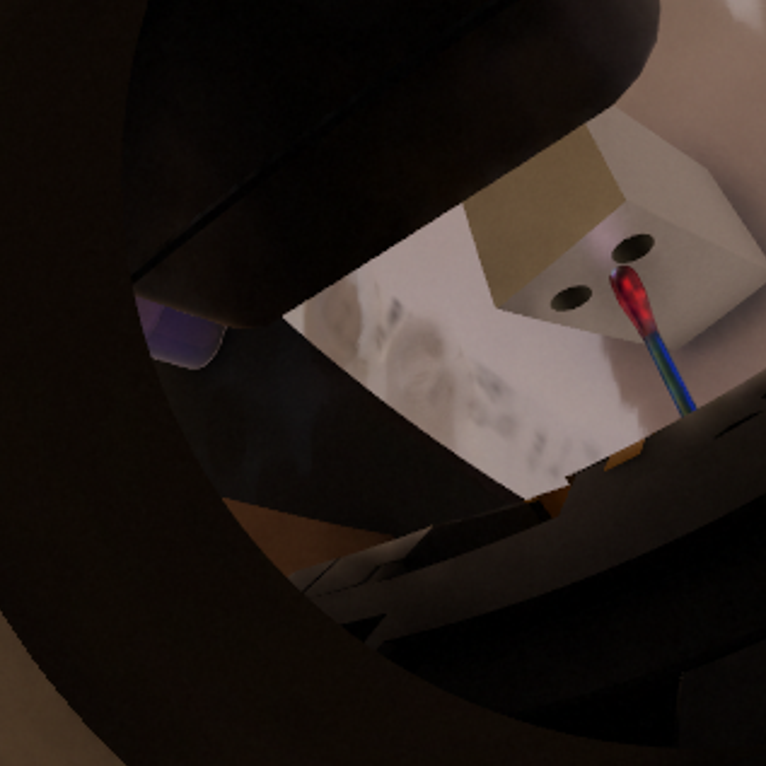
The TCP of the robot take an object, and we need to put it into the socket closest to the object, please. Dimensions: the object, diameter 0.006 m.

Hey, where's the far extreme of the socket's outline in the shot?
(638,259)
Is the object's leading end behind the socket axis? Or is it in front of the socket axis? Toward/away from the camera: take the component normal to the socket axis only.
behind
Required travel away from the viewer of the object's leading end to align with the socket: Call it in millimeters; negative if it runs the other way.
-2.4
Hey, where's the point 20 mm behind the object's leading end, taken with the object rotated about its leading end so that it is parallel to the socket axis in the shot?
(657,346)
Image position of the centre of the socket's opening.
(633,249)
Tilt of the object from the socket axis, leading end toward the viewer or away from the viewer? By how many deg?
away, 1°
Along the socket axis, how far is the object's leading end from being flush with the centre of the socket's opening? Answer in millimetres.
1.2 mm
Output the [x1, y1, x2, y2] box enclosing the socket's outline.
[611, 233, 654, 263]
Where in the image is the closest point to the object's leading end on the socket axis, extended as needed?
(635,253)
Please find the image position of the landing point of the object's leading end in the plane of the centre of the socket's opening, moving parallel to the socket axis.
(616,263)
